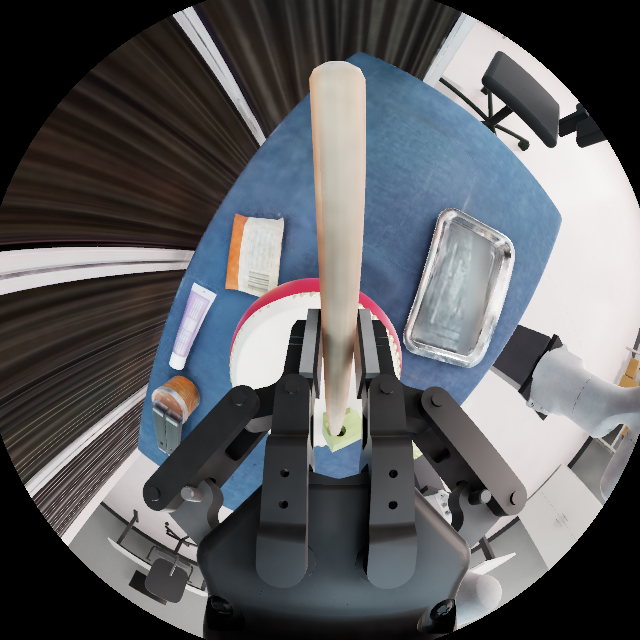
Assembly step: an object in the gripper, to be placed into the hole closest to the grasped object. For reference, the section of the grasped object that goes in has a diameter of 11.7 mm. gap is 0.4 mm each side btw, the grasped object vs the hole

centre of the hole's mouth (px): (339, 430)
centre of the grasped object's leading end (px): (335, 431)
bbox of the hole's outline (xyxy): [332, 424, 346, 436]
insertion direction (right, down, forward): [-0.01, 0.70, 0.72]
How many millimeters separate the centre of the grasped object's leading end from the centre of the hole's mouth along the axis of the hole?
Unclear from this far: probably 0 to 11 mm. A closer look would settle it.
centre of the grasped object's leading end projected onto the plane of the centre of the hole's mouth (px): (334, 432)
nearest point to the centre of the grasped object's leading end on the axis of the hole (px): (339, 429)
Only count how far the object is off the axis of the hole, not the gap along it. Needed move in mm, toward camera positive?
-3.0 mm
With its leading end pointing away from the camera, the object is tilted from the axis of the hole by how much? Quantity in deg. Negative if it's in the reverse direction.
-2
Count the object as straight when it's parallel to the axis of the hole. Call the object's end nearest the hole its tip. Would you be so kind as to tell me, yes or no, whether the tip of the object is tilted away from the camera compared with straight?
No
